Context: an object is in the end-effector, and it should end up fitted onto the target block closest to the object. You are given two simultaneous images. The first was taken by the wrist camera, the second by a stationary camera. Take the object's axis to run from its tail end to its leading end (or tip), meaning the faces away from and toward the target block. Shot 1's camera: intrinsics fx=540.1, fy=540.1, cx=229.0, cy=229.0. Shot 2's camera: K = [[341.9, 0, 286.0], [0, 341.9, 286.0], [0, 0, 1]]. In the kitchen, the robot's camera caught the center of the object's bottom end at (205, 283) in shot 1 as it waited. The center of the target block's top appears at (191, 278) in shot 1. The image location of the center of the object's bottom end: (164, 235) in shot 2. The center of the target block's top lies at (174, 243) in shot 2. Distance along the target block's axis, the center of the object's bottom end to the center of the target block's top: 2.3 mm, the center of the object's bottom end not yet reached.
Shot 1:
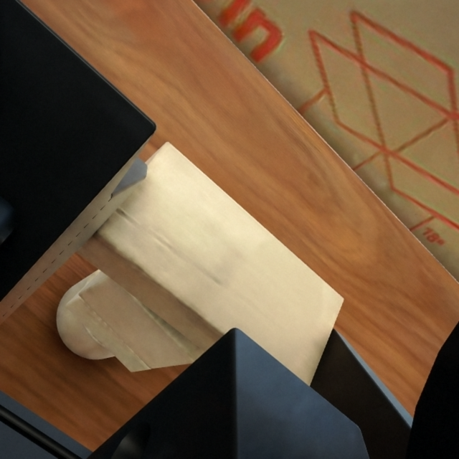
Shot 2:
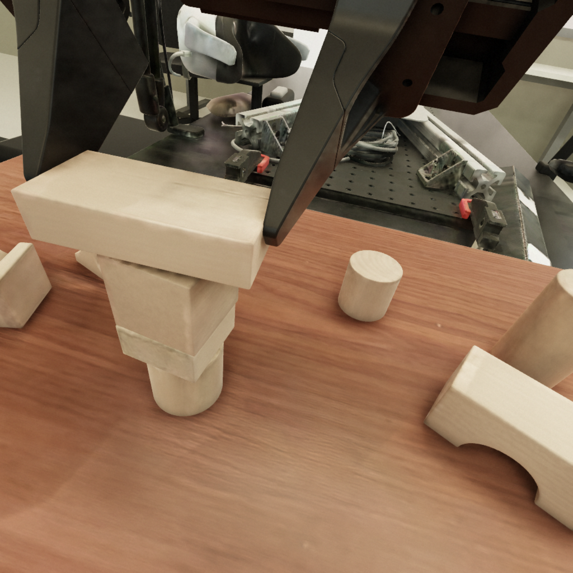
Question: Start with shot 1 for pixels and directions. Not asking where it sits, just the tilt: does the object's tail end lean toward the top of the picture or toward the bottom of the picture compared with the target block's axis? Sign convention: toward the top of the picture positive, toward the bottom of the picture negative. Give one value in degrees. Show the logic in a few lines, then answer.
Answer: Leading end at (205, 283)
10 mm back along its center line: (226, 274)
If it were straight, that would be at (226, 275)
The difference has a component of 0.5 px toward the top of the picture
At about 4.28 px/mm, that's 0.5 / 4.28 = 0.1 mm
Its tail end leans asin(0.1 / 10) = 1° that way, so its leading end points toward the bottom of the picture
So: 1

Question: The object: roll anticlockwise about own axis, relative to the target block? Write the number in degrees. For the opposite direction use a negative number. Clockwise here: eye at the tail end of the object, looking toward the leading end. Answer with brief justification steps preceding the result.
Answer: Across its leading end, its midline runs from (110, 204) to (290, 352)
Matched to the target block, that would run from (121, 193) to (283, 365)
So it's rolled about 8° anticlockwise
So: 8

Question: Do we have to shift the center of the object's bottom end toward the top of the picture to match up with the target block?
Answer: yes

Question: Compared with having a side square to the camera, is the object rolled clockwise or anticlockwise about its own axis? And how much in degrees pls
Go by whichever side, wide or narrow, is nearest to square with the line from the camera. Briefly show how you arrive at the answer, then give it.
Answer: Across its leading end, its midline runs from (110, 204) to (290, 352)
Square to the camera, that would run from (160, 172) to (251, 397)
So it's rolled about 33° anticlockwise
So: anticlockwise, 33 degrees

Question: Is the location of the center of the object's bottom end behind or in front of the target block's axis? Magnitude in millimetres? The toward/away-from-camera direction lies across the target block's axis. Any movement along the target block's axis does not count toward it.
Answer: behind, 1.8 mm

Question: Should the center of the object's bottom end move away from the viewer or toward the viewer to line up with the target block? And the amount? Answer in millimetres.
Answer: toward, 1.8 mm
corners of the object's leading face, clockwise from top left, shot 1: (142, 164), (309, 308), (268, 401), (73, 251)
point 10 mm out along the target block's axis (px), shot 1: (211, 270)
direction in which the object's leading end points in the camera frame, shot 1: [-0.53, 0.28, 0.80]
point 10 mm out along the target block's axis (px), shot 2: (171, 213)
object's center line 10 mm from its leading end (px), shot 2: (159, 204)
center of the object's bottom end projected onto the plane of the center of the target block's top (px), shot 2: (164, 241)
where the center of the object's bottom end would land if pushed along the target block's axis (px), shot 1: (201, 284)

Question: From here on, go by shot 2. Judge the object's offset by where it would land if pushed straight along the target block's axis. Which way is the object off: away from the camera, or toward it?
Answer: away
